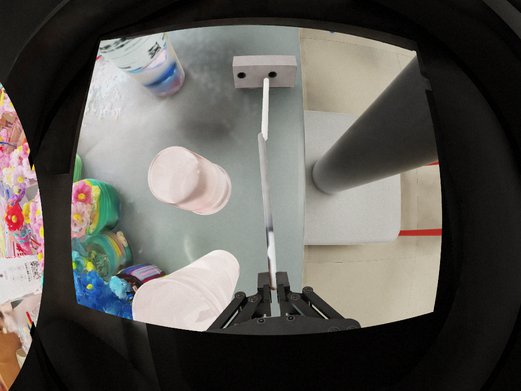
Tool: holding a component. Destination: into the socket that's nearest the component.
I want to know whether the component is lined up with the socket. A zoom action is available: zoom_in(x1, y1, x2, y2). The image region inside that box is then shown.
zoom_in(220, 60, 320, 160)
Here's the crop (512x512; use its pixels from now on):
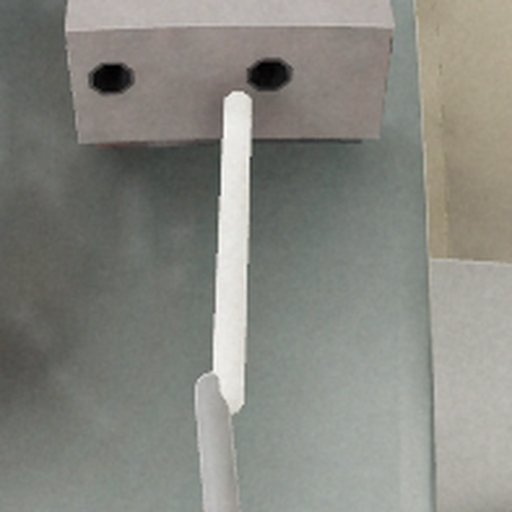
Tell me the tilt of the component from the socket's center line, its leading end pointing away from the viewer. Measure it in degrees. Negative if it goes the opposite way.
1
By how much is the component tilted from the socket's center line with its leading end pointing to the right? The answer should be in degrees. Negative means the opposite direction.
-1
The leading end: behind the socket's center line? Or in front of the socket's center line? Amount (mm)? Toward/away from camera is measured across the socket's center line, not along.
Behind, 3.5 mm
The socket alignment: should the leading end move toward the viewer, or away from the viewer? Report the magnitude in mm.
Toward, 3.5 mm
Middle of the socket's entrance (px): x=269, y=75
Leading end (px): x=237, y=96
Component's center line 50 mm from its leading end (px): x=247, y=247
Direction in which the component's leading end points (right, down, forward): [-0.03, -0.92, 0.39]
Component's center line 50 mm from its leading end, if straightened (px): x=245, y=249
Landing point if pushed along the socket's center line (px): x=237, y=88
